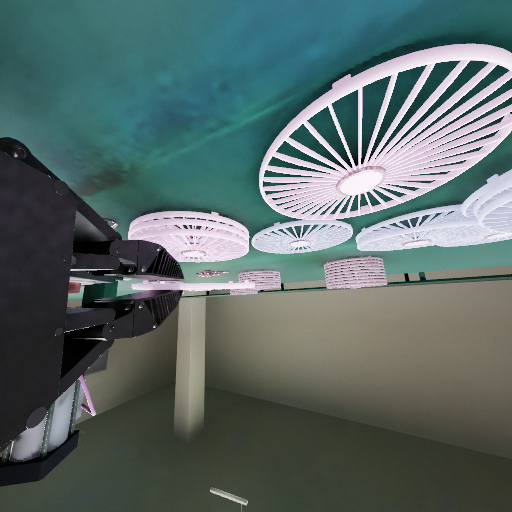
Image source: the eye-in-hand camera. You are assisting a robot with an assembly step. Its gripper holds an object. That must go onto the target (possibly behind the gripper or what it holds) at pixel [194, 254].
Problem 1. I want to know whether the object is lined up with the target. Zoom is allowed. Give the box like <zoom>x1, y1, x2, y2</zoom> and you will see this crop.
<zoom>140, 190, 290, 340</zoom>
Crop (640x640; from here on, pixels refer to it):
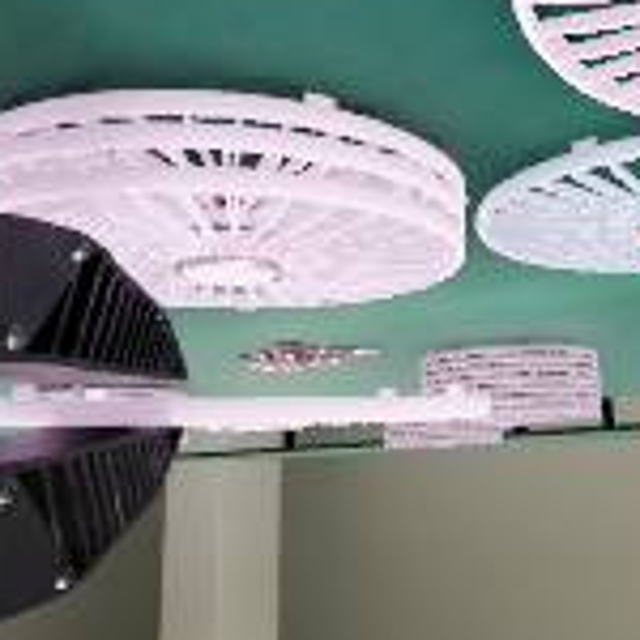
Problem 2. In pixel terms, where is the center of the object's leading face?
[251, 387]
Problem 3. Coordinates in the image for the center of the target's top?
[230, 277]
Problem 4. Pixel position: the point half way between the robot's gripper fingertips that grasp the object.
[125, 402]
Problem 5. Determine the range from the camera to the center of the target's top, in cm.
25.7 cm
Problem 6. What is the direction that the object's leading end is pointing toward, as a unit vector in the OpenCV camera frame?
[-0.01, -0.99, 0.14]
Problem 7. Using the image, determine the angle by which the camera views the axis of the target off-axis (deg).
77
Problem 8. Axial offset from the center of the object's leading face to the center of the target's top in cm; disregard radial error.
3.32 cm
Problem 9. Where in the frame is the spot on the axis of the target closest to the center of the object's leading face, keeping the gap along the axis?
[227, 387]
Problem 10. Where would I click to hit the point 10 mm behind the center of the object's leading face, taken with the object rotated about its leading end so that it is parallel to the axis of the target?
[250, 421]
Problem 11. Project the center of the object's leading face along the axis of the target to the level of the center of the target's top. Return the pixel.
[254, 277]
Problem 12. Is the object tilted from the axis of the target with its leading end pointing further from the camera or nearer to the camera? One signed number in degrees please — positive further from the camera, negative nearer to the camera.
-5
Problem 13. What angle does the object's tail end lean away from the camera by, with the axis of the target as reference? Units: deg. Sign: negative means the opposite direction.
5
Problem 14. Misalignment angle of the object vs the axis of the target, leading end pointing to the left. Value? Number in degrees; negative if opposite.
-1
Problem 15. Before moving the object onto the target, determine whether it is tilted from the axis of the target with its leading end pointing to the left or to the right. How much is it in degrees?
1 degree right
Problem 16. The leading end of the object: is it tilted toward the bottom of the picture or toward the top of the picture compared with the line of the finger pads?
Up
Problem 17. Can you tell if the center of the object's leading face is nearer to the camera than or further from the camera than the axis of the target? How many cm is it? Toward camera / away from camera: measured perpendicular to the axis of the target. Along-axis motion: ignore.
Hard to tell from this view: somewhere between 1.70 cm nearer and 0.60 cm further. I'd look again from closer, or from another side.
